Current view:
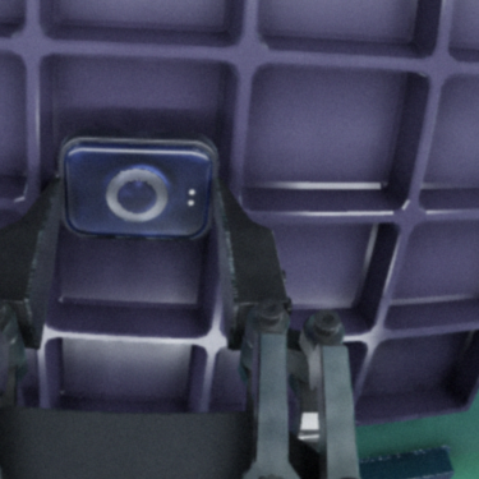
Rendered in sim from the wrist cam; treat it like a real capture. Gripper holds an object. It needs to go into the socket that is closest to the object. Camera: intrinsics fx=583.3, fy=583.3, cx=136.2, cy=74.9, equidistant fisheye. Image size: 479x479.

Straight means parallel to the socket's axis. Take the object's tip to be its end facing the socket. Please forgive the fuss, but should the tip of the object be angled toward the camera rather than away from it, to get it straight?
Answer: No

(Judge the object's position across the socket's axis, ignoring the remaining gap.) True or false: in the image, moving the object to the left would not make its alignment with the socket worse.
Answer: True

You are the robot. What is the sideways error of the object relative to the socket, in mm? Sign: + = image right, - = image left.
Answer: +1.9 mm

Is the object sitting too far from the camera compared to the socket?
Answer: Yes

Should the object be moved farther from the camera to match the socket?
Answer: No
